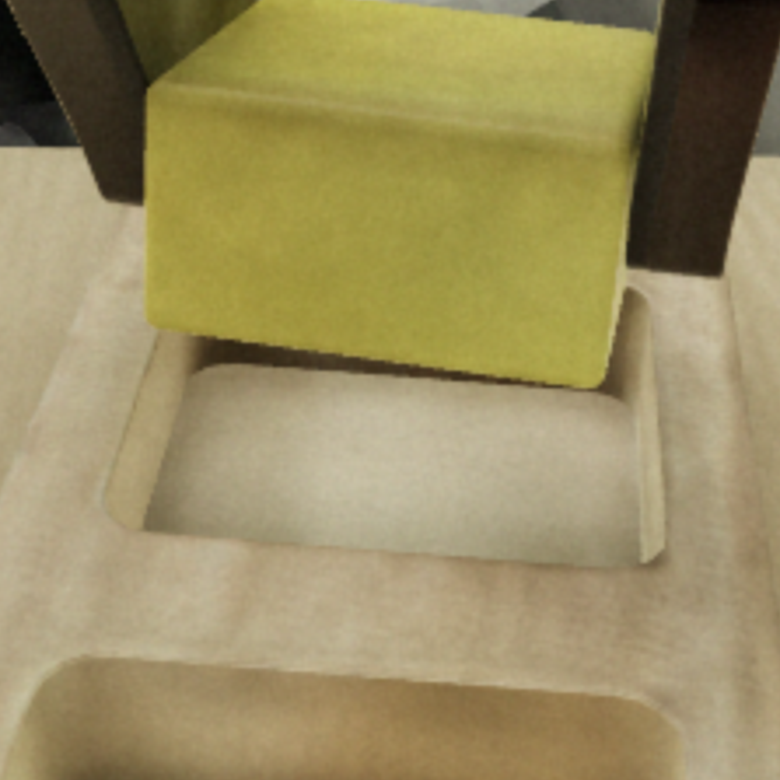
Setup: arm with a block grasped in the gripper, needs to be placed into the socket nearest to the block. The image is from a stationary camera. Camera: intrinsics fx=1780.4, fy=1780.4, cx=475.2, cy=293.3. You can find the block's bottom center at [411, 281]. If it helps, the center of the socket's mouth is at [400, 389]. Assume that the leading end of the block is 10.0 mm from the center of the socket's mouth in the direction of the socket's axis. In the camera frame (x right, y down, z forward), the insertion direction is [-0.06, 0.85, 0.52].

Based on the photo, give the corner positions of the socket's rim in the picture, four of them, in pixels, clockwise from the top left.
[189, 245], [649, 282], [669, 572], [83, 525]

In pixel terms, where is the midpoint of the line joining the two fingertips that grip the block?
[434, 147]

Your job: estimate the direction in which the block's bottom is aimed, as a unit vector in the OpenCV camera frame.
[-0.08, 0.92, 0.38]

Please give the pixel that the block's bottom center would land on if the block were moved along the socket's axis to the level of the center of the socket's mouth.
[405, 393]

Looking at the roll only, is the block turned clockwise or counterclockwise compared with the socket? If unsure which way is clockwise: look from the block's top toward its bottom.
clockwise

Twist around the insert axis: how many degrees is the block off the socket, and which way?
7°, clockwise

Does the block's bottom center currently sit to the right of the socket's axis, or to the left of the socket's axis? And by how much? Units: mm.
right, 0.4 mm

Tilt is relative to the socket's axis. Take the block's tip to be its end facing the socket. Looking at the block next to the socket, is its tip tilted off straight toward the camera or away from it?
Its tip is tilted off toward the camera.

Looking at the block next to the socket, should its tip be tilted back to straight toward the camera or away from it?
Its tip should be tilted back away from the camera.

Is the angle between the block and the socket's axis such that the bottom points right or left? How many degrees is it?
left, 1°

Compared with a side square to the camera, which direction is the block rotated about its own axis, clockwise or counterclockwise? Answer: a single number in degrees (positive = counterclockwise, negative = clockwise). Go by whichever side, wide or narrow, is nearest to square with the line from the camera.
-9

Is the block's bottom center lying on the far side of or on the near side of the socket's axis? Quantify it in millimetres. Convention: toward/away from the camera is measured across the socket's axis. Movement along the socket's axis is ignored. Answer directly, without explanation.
near side, 0.5 mm
